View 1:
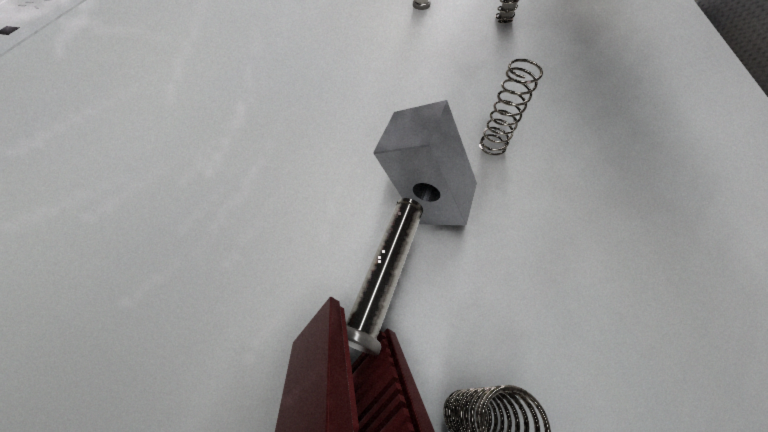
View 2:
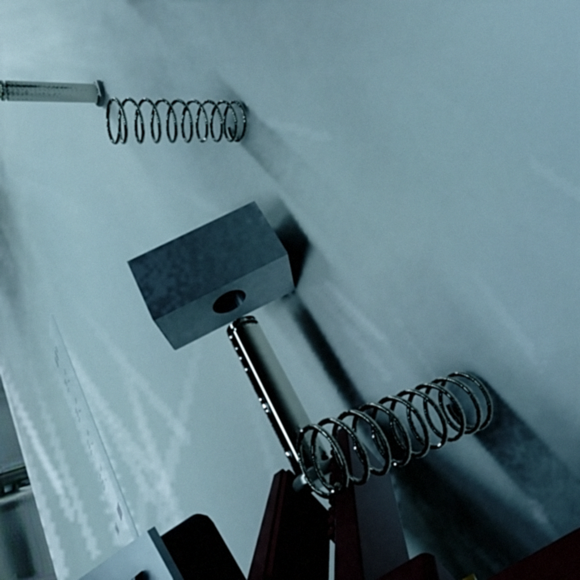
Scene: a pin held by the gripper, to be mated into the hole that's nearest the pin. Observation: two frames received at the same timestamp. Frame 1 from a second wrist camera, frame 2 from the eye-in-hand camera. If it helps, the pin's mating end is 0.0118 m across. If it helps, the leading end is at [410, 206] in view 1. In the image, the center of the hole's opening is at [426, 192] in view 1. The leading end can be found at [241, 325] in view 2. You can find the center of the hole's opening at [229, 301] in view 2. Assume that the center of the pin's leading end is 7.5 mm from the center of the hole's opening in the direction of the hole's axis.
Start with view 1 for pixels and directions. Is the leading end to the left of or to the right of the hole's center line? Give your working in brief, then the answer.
Leading end at [410, 206], hole at [426, 192]
Gap along the axis ≈ 7.5 mm
Pushed straight in, it lands at [415, 193]
Its miss has a component of 10.3 px to the left
Scale that way ≈ 2.29 px/mm
Offset = 10.3 / 2.29 = 4.5 mm
Final answer: left
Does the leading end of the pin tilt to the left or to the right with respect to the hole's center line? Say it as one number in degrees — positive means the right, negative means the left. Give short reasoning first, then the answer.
Leading end at [410, 206]
50 mm back along its center line: [366, 318]
If it were straight, that would be at [367, 319]
The difference has a component of 1.8 px to the left
At about 2.88 px/mm, that's 1.8 / 2.88 = 0.6 mm
Its rear end leans asin(0.6 / 50) = 1° that way, so its leading end points to the right
Final answer: +1
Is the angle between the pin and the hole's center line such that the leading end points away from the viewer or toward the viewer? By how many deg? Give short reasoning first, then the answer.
If it were straight, the pin would be seen about 57° from end-on
It's seen about 56° from end-on
Its rear end leans 57 - 56 = 1° toward the viewer, so its leading end points away from the viewer
Final answer: away, 1°
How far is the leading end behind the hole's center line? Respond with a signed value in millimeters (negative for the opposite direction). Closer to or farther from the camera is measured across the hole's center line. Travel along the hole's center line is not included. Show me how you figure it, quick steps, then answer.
View 1: leading end at [410, 206], hole at [426, 192]
View 2: leading end at [241, 325], hole at [229, 301]
Let g be the gap along the axis, d the offset away from view 1's camera, and s the offset to the right in view 1
s ≈ -4.5 mm
In view 1 it looks 7.8 mm out along the axis: 0.8 g + 0.59 d + 0.01 s = 7.8
In view 2 it looks -0.2 mm across the axis (right is positive): 0.8 d + 0.6 s = -0.2
Solving: g = 7.5 mm, d = 3.1 mm
Final answer: +3.1
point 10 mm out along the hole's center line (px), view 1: [419, 210]
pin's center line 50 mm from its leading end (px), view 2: [306, 453]
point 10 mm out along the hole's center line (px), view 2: [241, 324]
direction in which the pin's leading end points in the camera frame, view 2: [-0.44, -0.76, 0.48]
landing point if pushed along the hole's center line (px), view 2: [232, 309]
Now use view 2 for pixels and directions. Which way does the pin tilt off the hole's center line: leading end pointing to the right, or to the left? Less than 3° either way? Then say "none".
none
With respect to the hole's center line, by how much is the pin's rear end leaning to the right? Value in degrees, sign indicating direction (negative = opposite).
-1
